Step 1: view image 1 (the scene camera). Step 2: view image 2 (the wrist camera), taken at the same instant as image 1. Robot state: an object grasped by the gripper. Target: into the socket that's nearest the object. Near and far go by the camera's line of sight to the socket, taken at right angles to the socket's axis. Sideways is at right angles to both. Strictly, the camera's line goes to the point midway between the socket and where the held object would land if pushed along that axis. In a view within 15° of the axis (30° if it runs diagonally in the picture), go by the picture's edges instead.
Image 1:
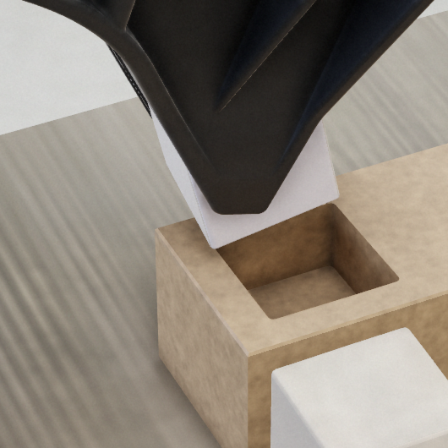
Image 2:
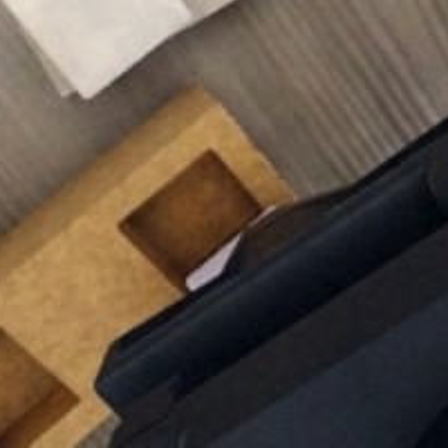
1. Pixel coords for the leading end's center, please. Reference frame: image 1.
(251, 179)
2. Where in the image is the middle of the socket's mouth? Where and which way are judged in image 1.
(303, 259)
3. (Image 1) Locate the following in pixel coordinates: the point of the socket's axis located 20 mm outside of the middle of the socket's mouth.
(304, 182)
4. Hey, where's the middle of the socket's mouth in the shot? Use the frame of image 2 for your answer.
(200, 227)
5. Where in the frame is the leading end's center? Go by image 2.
(262, 285)
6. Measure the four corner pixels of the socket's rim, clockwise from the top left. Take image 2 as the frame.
(114, 225), (211, 145), (280, 228), (190, 306)
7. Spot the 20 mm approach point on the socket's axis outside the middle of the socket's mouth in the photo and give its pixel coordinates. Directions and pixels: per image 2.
(216, 256)
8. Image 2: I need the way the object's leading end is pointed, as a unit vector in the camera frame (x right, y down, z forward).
[-0.45, 0.07, 0.89]
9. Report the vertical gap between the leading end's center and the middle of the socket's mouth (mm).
8.4
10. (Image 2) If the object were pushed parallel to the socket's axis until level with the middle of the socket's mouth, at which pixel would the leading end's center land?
(254, 272)
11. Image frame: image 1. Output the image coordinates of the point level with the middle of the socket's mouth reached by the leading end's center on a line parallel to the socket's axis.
(251, 210)
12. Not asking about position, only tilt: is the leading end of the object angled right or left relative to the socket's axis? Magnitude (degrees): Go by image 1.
10° right
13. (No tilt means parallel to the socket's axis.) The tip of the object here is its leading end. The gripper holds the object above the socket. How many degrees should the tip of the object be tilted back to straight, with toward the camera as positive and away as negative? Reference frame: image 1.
+11°
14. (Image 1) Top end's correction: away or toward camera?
away
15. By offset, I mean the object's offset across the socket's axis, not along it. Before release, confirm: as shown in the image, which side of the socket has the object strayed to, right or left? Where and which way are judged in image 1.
Left
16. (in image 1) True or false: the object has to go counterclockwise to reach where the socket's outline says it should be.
True.
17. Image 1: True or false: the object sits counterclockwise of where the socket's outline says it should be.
False.
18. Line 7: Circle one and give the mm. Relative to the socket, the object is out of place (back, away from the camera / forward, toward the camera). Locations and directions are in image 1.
Back, away from the camera, 16.5 mm
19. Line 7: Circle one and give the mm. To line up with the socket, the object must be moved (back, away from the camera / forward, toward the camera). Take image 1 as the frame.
Forward, toward the camera, 16.5 mm
